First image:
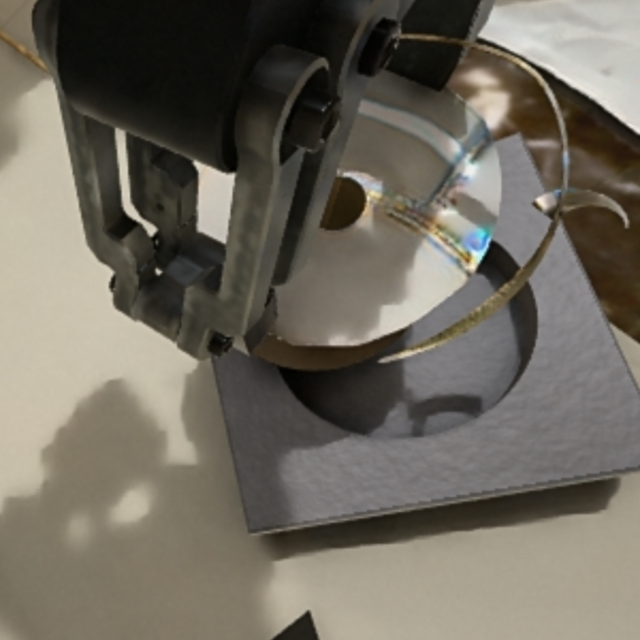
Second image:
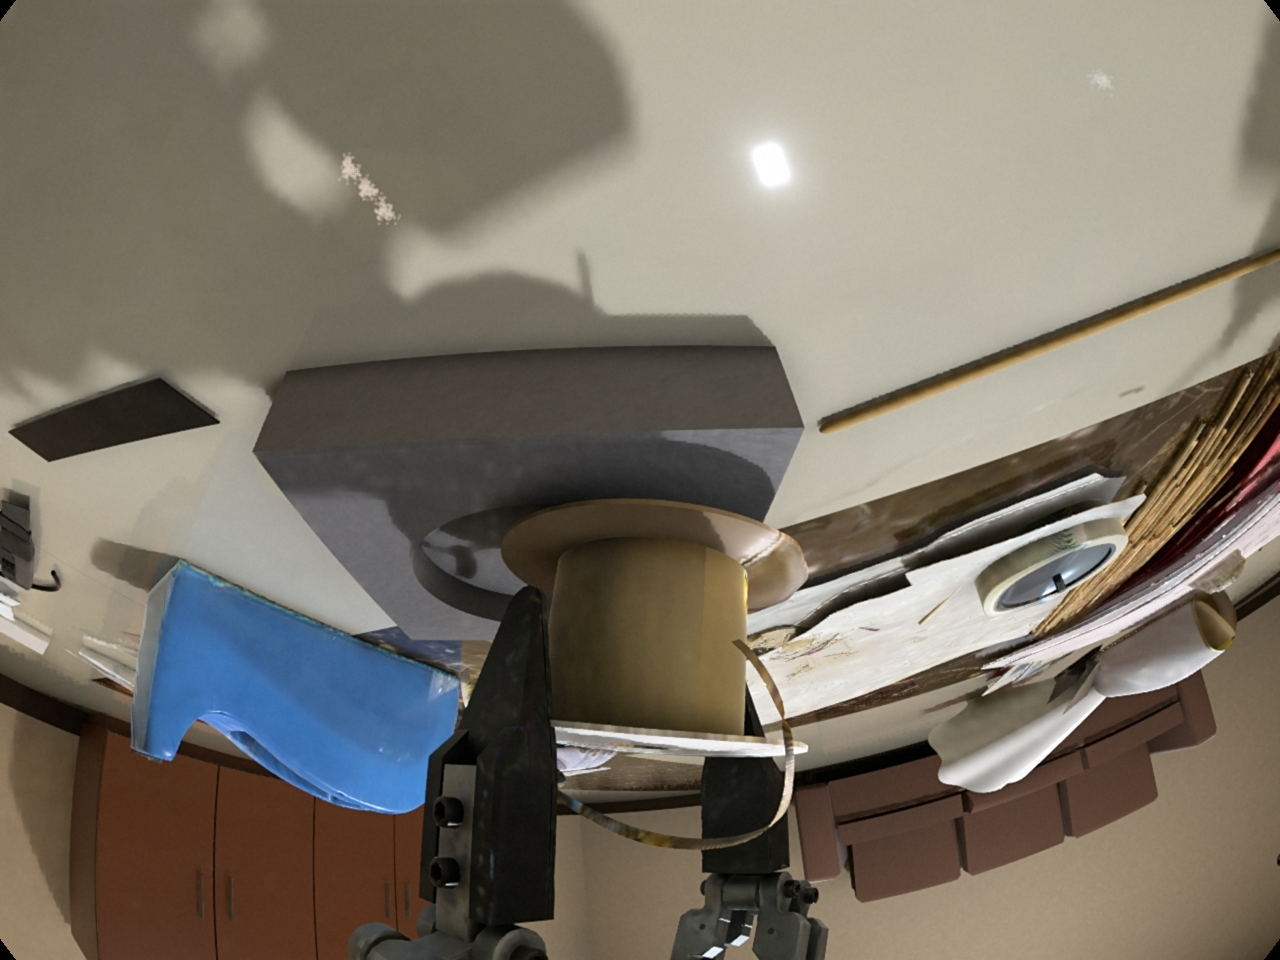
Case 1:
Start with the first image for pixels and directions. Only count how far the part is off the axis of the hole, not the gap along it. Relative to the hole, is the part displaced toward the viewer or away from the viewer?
Away from the viewer

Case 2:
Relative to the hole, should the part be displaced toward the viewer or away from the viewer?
Toward the viewer

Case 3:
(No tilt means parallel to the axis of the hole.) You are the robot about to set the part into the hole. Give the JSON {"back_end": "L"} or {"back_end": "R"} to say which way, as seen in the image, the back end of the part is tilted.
{"back_end": "R"}

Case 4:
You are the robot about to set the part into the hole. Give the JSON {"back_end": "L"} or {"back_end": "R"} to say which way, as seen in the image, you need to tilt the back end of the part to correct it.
{"back_end": "L"}

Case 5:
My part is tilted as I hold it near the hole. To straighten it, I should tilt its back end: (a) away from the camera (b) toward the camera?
a

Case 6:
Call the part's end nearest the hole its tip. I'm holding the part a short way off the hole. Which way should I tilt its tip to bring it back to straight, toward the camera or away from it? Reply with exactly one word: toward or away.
toward

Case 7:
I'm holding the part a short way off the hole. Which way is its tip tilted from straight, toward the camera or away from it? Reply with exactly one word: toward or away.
away

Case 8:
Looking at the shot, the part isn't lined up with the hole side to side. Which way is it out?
Left

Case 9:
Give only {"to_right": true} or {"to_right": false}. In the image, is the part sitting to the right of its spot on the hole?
{"to_right": false}

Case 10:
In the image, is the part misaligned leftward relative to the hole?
Yes
